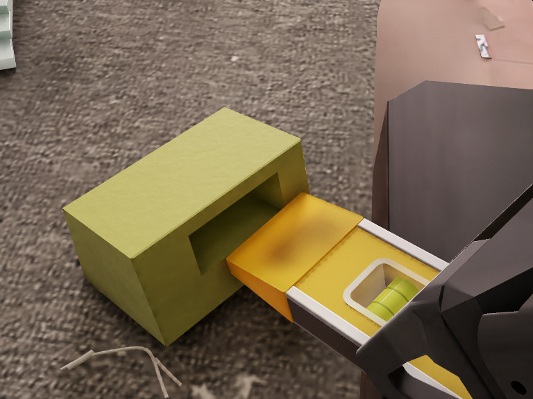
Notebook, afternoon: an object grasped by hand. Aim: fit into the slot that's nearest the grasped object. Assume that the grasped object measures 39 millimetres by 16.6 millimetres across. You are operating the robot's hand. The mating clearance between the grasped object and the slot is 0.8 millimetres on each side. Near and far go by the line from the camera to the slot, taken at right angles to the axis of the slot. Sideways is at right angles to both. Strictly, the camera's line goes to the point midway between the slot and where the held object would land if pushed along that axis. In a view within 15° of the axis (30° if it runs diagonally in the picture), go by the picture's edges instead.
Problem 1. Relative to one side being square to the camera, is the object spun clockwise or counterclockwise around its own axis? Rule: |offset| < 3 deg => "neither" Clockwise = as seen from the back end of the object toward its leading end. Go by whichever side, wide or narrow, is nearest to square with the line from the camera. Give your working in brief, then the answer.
Across its leading end, its midline runs from [227, 265] to [303, 198]
Square to the camera, that would run from [237, 277] to [295, 185]
So it's rolled about 27° clockwise
Final answer: Clockwise
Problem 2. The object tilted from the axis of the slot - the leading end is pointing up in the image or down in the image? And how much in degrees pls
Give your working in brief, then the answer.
Leading end at [266, 231]
50 mm back along its center line: [376, 299]
If it were straight, that would be at [376, 292]
The difference has a component of 5.5 px down in the image
At about 3.21 px/mm, that's 5.5 / 3.21 = 1.7 mm
Its back end leans asin(1.7 / 50) = 2° that way, so its leading end points up in the image
Final answer: Up, 2 deg
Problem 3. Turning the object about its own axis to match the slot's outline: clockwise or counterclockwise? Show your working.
Across its leading end, its midline runs from [227, 265] to [303, 198]
Matched to the slot, that would run from [226, 262] to [304, 202]
So it's rolled about 5° counterclockwise
Final answer: Clockwise
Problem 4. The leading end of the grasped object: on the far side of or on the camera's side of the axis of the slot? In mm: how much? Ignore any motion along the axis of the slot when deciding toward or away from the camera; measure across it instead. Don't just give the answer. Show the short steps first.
Leading end at [266, 231], slot at [240, 223]
Gap along the axis ≈ 0.6 mm
Pushed straight in, it lands at [265, 230]
Its miss has a component of 26.0 px away from the camera
Scale that way ≈ 1.83 px/mm
Offset = 26.0 / 1.83 = 14.2 mm
Final answer: Far side, 14.2 mm
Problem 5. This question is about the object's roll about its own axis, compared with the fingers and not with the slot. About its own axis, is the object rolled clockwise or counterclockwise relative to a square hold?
Counterclockwise
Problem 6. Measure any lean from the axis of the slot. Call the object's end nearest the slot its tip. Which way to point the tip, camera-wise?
Away from the camera.
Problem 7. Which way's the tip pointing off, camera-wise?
Toward the camera.
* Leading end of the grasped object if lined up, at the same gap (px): [241, 223]
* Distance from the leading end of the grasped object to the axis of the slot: 14.4 mm
